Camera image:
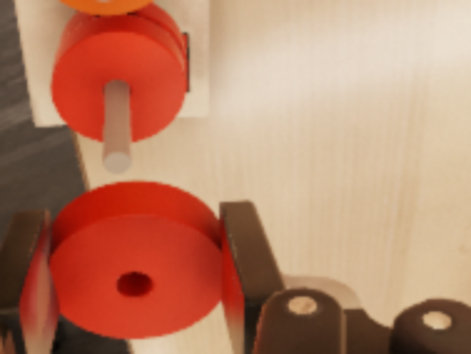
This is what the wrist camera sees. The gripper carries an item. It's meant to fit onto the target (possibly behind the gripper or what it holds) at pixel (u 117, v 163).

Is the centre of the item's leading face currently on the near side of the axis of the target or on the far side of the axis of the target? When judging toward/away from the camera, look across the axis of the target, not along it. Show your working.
Leading end at (136, 247), target at (117, 163)
Gap along the axis ≈ 29.6 mm
Pushed straight on, it lands at (132, 158)
Its miss has a component of 5.1 px to the near side
Scale that way ≈ 3.29 px/mm
Offset = 5.1 / 3.29 = 1.6 mm
Answer: Near side
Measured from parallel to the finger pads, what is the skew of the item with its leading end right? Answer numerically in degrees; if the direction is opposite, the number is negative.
0
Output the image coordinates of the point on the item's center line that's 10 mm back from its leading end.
(137, 282)
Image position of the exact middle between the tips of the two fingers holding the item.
(135, 247)
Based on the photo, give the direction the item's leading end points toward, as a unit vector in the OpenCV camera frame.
[-0.05, -0.69, 0.72]
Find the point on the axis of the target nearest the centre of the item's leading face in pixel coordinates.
(119, 252)
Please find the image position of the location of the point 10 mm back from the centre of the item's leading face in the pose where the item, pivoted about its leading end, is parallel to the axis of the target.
(137, 282)
